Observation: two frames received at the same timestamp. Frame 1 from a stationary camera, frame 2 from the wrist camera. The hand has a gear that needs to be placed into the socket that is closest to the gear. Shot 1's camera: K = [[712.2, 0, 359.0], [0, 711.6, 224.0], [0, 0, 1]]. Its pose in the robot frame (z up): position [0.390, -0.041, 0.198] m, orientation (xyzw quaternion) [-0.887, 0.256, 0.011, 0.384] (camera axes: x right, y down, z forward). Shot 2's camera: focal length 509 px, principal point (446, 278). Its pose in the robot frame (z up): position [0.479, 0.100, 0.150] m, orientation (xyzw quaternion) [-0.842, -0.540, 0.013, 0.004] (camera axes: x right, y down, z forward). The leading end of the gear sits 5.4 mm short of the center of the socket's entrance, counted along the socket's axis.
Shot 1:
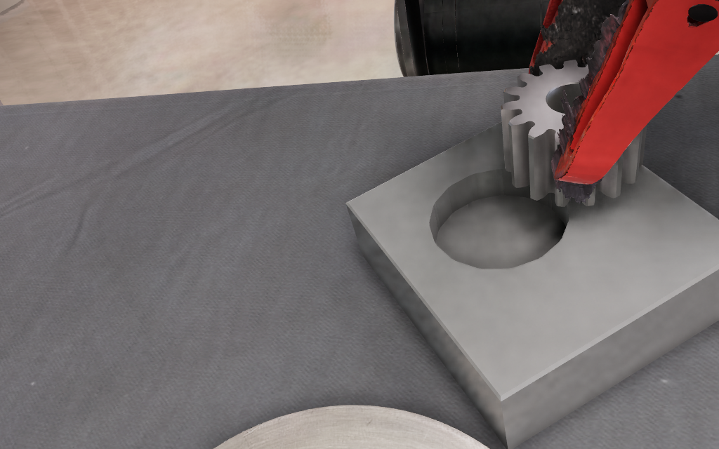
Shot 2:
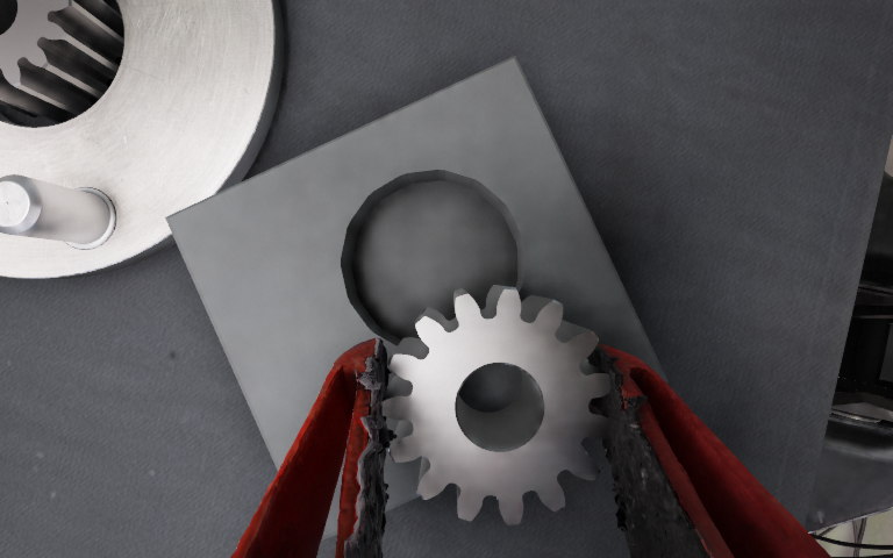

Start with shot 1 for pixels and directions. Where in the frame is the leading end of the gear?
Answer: (572, 161)

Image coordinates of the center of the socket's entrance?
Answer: (497, 216)

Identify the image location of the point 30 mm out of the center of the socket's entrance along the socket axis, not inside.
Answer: (489, 145)

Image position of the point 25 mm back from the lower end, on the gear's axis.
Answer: (573, 98)

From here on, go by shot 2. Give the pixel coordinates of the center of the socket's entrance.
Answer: (432, 261)

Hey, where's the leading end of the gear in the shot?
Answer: (488, 378)

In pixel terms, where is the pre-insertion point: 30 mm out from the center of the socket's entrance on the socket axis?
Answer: (425, 252)

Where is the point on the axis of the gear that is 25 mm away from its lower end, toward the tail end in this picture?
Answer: (499, 406)

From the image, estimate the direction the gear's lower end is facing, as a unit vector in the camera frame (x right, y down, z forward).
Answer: [0.00, 0.00, 1.00]

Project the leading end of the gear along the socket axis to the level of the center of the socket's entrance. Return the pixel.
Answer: (486, 374)

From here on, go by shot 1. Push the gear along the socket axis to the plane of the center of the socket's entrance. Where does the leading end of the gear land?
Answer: (572, 173)

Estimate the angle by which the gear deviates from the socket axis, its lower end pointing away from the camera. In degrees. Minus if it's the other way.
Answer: -1

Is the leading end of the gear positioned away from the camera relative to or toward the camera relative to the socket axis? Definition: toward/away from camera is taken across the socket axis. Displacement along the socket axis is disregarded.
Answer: Away

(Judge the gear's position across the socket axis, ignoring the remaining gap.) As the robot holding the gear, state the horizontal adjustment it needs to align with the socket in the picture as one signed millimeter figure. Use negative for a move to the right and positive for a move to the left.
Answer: +24.3 mm

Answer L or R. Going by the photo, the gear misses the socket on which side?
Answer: R
